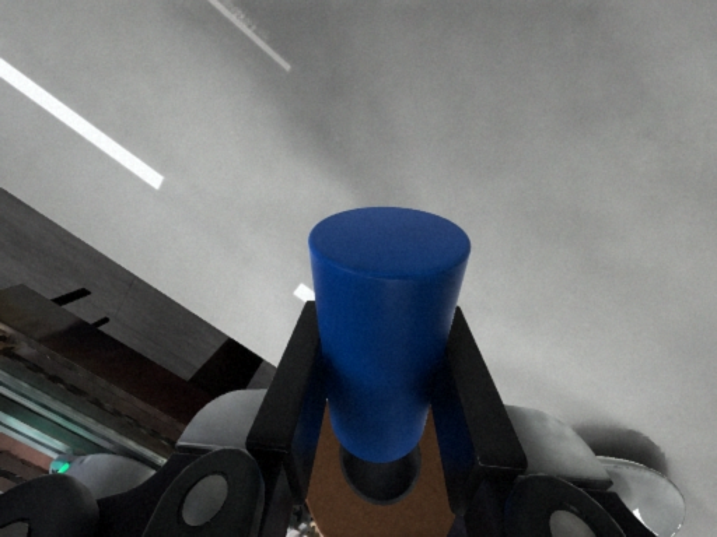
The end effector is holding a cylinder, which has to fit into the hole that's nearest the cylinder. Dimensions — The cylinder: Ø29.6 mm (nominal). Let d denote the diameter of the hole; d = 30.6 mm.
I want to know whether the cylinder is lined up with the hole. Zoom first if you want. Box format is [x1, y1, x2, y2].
[80, 117, 500, 537]
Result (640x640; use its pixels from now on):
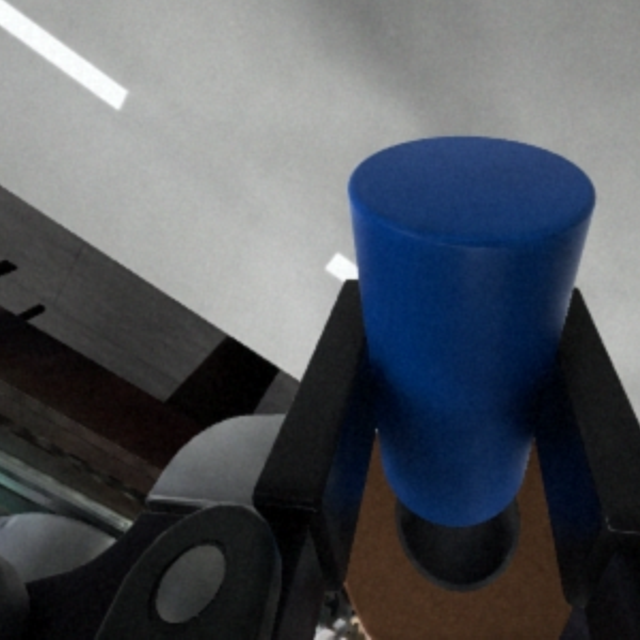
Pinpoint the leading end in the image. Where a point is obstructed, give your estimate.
[452, 443]
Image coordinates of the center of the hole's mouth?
[457, 508]
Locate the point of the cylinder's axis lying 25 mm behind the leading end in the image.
[457, 363]
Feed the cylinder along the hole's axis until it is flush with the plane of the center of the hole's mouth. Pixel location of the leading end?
[445, 514]
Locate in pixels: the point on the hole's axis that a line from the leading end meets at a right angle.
[467, 437]
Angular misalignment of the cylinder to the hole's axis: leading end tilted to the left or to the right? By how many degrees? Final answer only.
1 degree right
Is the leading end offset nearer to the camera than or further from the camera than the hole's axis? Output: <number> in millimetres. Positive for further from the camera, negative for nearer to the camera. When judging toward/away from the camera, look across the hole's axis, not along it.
-1.8
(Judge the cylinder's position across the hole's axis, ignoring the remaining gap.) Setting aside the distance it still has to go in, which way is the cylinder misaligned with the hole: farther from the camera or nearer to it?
Nearer
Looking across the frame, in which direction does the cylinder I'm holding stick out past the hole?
To the left.
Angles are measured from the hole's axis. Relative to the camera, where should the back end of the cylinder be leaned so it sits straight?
Toward the camera
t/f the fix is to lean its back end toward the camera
true
